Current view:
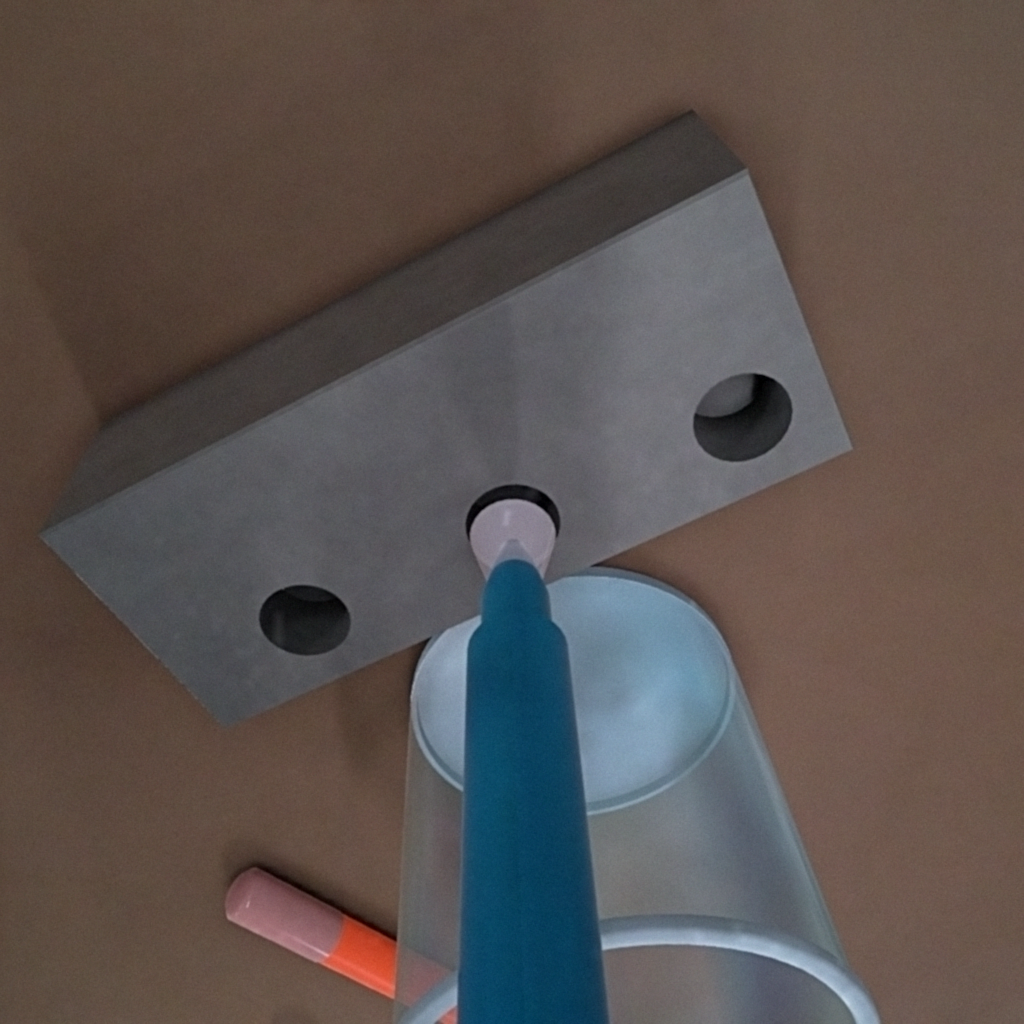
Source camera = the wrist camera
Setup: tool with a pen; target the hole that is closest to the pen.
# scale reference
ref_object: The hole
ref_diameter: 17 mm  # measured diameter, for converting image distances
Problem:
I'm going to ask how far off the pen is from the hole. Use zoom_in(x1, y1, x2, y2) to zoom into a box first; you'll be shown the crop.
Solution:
zoom_in(310, 310, 710, 710)
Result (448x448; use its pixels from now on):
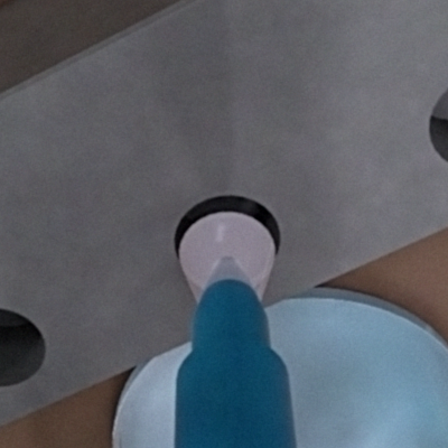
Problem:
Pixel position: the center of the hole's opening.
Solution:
[227, 240]
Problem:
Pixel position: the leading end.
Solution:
[226, 247]
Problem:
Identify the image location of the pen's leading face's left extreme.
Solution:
[182, 251]
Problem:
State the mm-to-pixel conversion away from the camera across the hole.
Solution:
5.2
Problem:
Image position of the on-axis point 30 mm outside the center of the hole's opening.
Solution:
[240, 361]
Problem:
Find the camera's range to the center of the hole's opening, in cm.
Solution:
18.4 cm
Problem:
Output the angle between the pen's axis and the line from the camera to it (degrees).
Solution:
31°
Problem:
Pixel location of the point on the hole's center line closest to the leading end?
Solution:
[228, 248]
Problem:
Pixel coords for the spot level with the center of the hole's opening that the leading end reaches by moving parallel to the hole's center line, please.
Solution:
[226, 239]
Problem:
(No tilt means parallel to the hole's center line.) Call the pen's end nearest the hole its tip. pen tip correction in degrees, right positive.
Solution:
-2
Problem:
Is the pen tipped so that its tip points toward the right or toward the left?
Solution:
Its tip points toward the right.
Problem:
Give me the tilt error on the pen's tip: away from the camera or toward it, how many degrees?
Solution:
Away from the camera, 4°
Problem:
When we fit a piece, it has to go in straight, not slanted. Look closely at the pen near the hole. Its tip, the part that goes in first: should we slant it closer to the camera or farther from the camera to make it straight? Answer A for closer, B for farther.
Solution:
A
